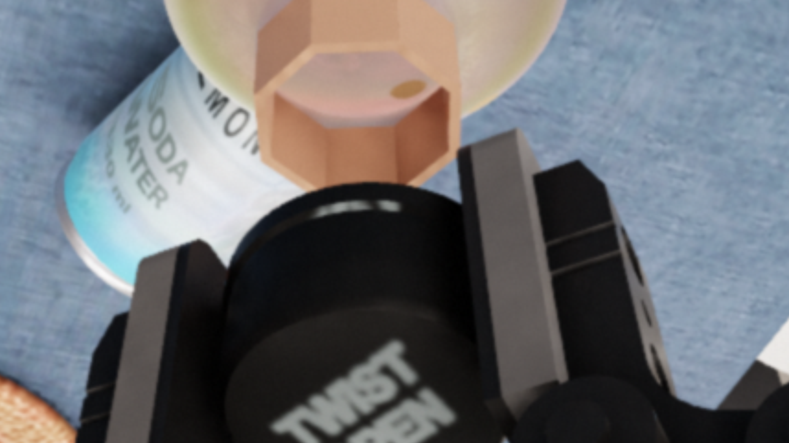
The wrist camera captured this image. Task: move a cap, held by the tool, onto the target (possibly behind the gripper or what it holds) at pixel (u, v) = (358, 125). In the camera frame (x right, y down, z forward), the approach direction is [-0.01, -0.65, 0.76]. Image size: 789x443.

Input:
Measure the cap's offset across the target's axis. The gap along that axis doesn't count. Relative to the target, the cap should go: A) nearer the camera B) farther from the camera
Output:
A
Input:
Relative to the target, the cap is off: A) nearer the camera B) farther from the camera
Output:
B
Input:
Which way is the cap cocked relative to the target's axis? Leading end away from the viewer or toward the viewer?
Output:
away
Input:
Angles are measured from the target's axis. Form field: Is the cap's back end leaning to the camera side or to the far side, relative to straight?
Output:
The back end leans 2° to the camera side.
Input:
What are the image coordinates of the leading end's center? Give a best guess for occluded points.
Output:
[372, 296]
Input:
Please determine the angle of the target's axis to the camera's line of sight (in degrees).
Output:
39
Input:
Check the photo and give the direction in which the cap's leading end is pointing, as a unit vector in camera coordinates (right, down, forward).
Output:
[0.02, -0.61, 0.79]
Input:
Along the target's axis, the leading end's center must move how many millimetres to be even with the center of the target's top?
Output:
27 mm
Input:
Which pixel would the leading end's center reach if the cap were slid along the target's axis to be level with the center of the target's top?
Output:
[366, 142]
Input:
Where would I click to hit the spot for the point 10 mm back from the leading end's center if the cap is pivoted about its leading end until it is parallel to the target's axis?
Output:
[374, 364]
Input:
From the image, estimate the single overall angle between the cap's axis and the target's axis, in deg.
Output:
3
